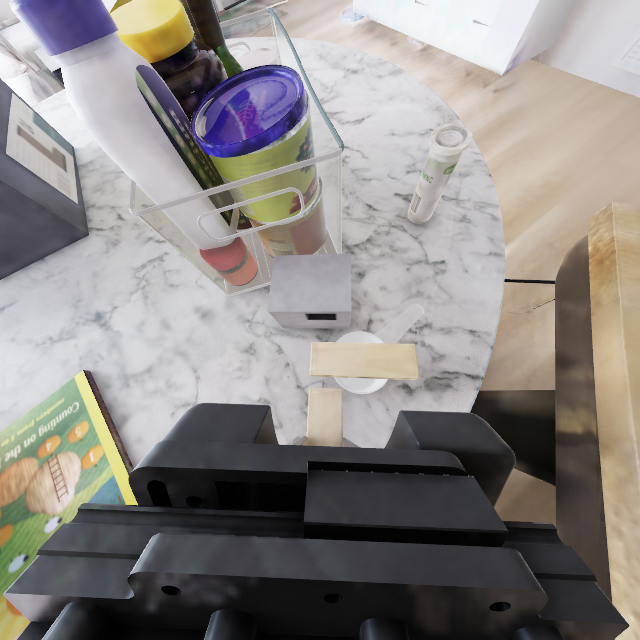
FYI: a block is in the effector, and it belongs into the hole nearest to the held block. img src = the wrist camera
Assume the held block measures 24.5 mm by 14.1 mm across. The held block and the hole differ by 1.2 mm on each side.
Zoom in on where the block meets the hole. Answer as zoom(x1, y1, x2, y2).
zoom(210, 260, 430, 480)
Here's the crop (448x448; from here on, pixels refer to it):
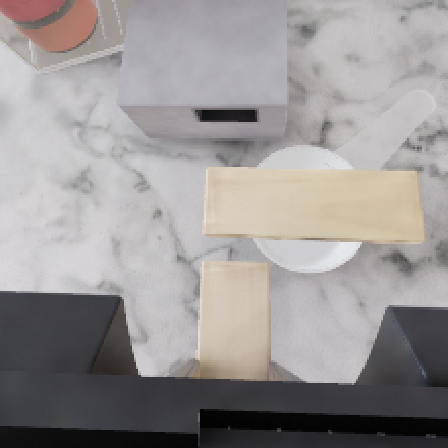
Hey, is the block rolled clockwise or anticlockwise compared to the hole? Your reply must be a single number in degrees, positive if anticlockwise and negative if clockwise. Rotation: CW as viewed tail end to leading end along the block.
-5
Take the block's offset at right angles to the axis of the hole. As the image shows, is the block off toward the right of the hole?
Yes
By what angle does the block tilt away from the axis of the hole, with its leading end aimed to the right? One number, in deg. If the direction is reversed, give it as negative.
0
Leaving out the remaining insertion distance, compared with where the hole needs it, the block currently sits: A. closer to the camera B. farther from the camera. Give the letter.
A
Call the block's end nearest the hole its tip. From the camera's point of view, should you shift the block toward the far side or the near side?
The far side
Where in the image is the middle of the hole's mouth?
(226, 115)
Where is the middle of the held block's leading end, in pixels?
(235, 262)
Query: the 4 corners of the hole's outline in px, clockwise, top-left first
(194, 109), (255, 109), (256, 121), (200, 121)
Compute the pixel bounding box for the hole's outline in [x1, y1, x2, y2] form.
[194, 109, 256, 121]
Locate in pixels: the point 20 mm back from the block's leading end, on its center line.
(234, 320)
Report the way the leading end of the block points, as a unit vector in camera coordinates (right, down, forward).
[0.03, -0.93, 0.35]
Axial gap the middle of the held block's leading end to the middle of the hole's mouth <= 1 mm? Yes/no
No
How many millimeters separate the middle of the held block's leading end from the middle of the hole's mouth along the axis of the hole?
63.2 mm
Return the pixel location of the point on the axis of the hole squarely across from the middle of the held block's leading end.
(220, 262)
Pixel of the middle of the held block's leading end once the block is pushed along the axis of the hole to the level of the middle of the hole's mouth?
(239, 105)
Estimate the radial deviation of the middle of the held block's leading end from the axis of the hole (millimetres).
14.9
